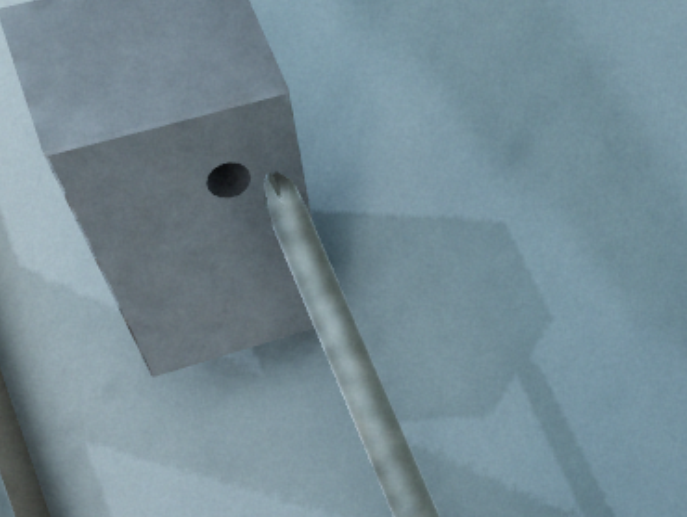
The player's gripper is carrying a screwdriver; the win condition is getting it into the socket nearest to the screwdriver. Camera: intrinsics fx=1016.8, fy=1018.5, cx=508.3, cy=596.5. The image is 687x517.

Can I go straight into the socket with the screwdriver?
Not yet. Move the screwdriver 6 mm left and 4 mm farther from the camera. Then guide it straight in.
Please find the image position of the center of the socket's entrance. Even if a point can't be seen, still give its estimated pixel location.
[228, 180]
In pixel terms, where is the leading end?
[271, 175]
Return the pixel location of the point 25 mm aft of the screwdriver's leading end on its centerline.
[332, 318]
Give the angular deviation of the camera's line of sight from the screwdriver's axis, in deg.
47
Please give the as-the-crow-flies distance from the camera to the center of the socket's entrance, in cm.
16.1 cm
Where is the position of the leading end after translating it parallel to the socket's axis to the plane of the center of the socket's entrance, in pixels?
[259, 147]
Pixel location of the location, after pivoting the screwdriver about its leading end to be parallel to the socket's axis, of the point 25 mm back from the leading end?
[331, 317]
